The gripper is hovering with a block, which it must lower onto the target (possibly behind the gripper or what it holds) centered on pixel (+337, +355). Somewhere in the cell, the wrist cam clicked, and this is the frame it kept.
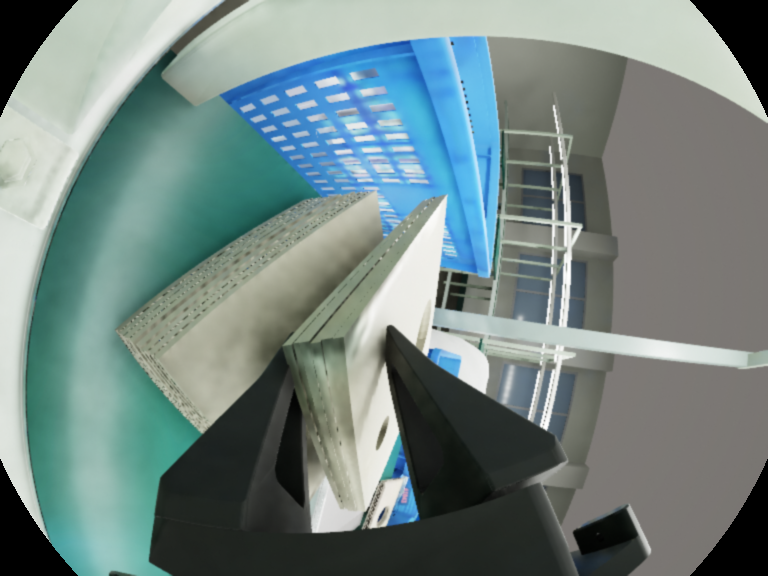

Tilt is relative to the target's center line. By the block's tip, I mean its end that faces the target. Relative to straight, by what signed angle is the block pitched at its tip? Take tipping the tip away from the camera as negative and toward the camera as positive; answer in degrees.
+8°

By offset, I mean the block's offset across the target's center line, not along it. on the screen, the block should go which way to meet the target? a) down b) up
a

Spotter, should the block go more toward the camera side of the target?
Yes

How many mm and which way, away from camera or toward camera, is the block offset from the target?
15 mm away from the camera.

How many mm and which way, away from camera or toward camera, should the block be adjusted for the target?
15 mm toward the camera.
